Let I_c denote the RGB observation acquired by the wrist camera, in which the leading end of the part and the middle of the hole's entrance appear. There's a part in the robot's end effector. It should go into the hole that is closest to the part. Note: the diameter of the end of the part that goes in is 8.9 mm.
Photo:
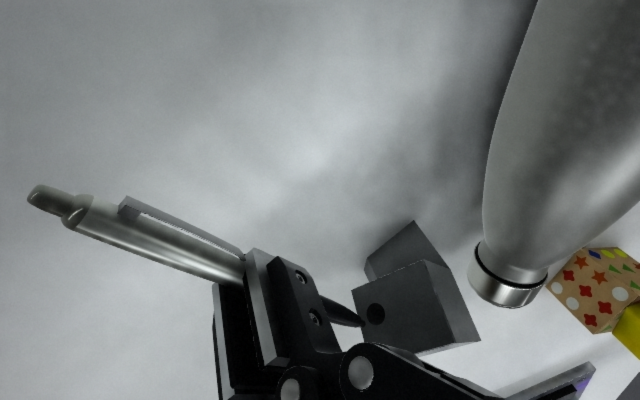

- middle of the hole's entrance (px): [375, 314]
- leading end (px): [363, 324]
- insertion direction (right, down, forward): [0.64, 0.29, 0.71]
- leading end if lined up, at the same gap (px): [371, 313]
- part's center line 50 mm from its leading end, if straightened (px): [291, 322]
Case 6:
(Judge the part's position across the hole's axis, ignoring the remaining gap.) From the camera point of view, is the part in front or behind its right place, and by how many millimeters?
Behind, 5.1 mm
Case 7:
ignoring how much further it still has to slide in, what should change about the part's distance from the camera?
make it closer
